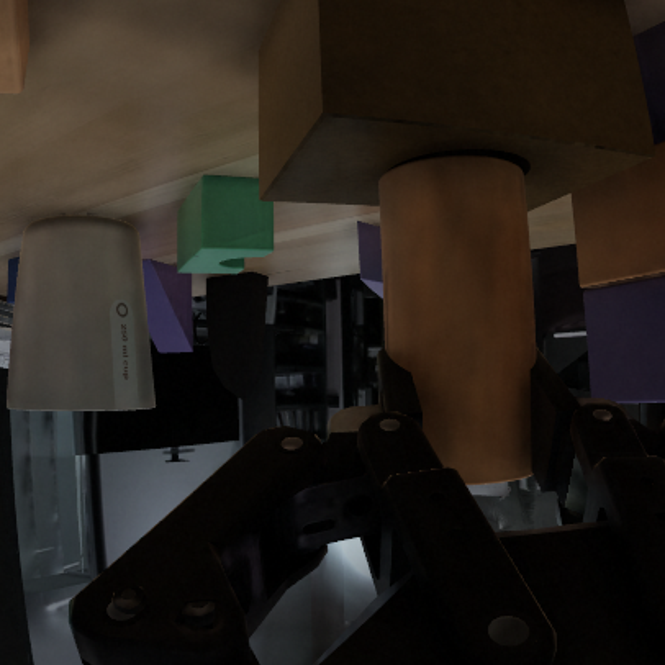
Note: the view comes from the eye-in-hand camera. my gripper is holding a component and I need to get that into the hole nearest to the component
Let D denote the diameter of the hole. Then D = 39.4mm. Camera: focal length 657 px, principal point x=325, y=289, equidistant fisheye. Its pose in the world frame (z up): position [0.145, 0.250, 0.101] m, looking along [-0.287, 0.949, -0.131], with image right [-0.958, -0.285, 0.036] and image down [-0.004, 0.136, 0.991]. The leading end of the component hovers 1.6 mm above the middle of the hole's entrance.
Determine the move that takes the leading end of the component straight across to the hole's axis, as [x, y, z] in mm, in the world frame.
[-2.5, 0.8, 0.0]
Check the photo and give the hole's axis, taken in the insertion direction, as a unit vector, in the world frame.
[0.00, 0.00, -1.00]
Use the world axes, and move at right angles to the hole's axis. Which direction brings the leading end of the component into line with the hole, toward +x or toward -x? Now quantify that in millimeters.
2.5 mm -x
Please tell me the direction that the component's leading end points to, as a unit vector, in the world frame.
[-0.01, 0.00, -1.00]
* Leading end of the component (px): x=451, y=178
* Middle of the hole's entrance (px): x=457, y=174
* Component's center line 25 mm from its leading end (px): x=456, y=273
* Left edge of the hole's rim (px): x=383, y=180
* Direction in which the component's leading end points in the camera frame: [-0.02, -0.99, 0.13]
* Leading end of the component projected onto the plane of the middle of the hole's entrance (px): x=450, y=172
